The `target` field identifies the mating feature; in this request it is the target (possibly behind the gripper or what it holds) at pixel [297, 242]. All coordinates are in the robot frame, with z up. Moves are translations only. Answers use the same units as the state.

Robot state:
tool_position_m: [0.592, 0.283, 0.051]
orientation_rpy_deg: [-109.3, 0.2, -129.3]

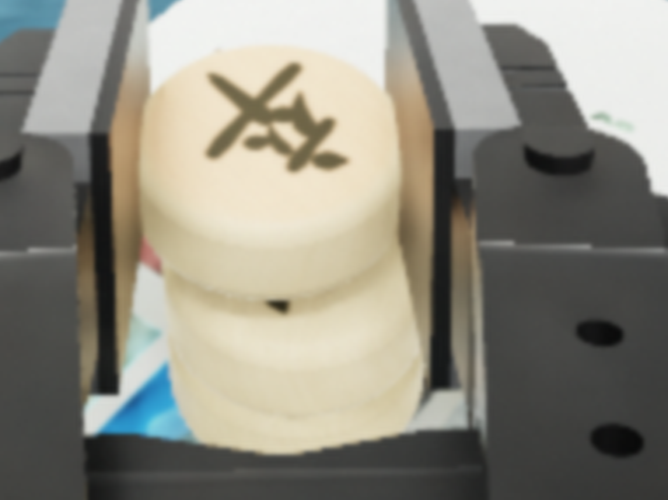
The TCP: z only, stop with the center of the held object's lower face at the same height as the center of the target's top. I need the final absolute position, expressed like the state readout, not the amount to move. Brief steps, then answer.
Now at [0.592, 0.283, 0.051]
Move by [0.000, 0.000, -0.002]
x: 0.592 + 0.000 = 0.592
y: 0.283 + 0.000 = 0.283
z: 0.051 - 0.002 = 0.049
Final answer: [0.592, 0.283, 0.049]
